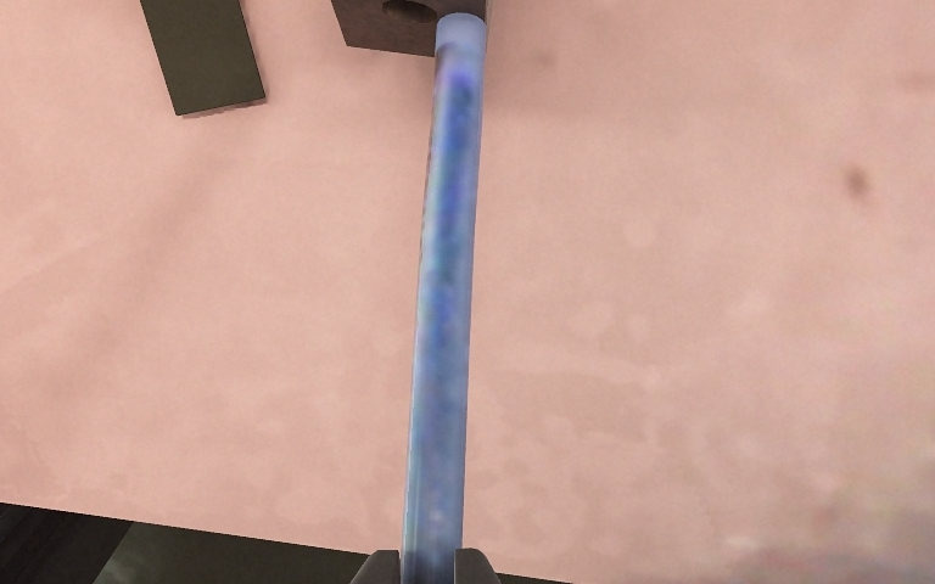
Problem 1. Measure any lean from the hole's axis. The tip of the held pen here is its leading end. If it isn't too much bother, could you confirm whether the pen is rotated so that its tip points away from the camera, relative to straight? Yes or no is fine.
Yes
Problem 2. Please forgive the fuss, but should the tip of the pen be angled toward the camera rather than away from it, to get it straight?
Yes
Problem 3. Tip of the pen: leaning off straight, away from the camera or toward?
Away
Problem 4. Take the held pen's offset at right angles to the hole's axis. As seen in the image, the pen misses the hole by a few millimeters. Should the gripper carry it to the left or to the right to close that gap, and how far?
To the left, 8.1 mm
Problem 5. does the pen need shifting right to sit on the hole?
no
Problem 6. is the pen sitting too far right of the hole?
yes
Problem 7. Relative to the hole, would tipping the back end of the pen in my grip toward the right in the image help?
No
